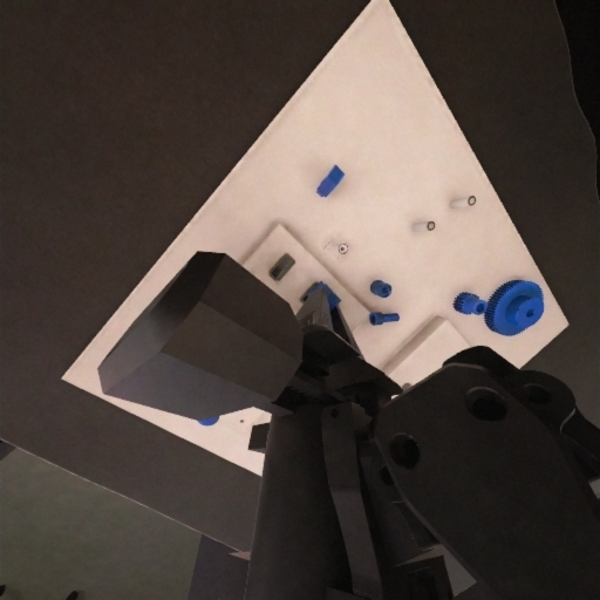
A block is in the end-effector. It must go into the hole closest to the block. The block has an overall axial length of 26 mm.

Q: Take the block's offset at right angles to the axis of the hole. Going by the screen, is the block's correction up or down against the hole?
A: The correction is down on the screen.
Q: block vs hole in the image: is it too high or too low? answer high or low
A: high
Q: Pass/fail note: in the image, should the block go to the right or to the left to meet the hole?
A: To the left
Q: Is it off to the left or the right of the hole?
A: right
